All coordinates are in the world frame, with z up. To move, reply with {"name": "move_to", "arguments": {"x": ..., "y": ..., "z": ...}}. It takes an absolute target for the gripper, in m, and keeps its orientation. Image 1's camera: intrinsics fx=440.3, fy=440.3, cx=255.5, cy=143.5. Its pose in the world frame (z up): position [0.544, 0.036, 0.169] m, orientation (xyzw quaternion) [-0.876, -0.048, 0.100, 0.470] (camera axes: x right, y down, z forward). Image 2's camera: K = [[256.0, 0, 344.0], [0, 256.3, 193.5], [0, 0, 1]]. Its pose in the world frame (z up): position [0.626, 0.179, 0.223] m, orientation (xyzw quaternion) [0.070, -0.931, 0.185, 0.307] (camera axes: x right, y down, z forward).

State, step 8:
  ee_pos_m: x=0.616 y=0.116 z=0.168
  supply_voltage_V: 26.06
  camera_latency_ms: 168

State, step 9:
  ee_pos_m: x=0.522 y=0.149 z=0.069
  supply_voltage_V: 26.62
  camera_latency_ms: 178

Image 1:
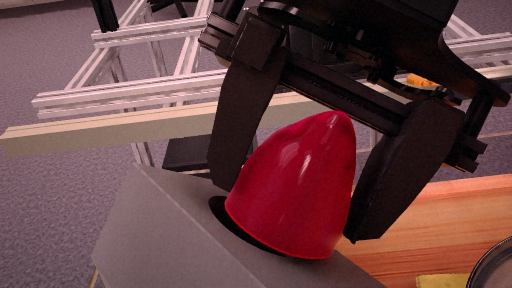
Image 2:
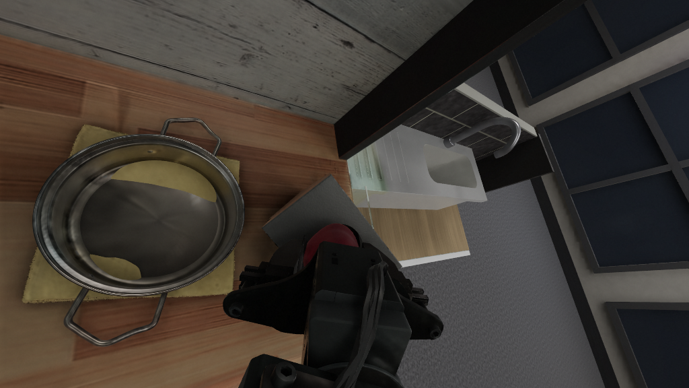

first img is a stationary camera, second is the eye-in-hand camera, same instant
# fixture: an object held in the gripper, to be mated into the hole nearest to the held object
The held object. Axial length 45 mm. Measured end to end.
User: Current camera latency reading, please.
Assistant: 178 ms
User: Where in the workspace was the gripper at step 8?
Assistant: x=0.616 y=0.116 z=0.168
